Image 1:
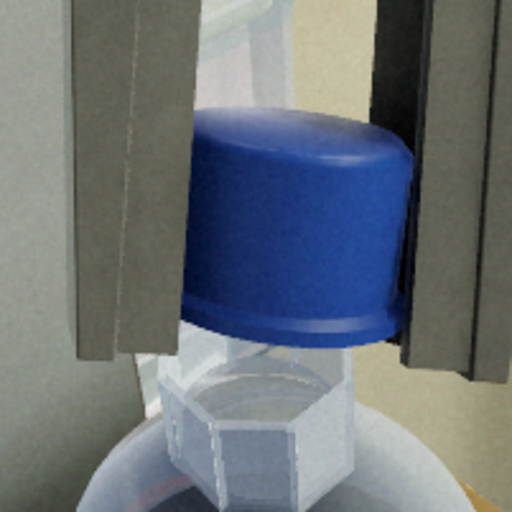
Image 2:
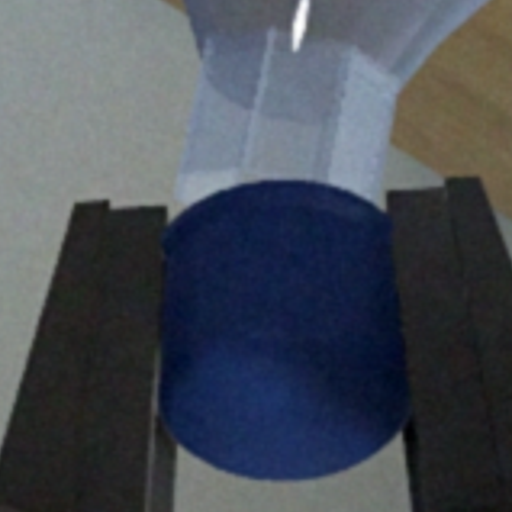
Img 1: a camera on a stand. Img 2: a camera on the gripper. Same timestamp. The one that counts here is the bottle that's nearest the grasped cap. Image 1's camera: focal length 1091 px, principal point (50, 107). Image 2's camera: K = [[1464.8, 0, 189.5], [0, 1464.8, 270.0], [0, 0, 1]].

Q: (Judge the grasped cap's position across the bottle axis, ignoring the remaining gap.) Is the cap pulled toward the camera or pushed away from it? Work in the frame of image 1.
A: pushed

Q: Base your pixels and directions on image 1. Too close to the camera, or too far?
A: Too far.

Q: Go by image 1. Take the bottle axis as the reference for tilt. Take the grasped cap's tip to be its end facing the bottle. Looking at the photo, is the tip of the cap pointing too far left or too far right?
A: It's pointing too far left.

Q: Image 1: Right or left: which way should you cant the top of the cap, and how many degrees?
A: Left, 10 degrees

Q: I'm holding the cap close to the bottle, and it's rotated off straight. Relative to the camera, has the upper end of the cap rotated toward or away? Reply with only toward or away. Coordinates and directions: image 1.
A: away

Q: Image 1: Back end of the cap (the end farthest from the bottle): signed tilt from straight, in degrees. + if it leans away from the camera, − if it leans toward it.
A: 29°
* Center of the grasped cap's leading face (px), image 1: (271, 296)
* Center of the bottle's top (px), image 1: (253, 348)
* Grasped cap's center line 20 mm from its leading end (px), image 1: (287, 149)
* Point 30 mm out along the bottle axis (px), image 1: (239, 186)
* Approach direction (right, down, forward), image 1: [0.17, 0.78, 0.60]
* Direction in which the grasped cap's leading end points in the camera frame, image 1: [-0.07, 0.98, 0.18]
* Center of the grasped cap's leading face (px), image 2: (280, 274)
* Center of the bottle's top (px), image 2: (271, 206)
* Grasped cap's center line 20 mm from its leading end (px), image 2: (284, 396)
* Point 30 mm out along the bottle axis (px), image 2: (226, 427)
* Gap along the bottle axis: 9 mm
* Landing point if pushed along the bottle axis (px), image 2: (293, 208)
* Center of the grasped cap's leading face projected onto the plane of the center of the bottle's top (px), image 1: (274, 342)

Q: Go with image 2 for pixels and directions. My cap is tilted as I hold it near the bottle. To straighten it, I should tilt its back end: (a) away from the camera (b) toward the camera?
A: a

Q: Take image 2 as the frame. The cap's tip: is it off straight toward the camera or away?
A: Away, by 29°.
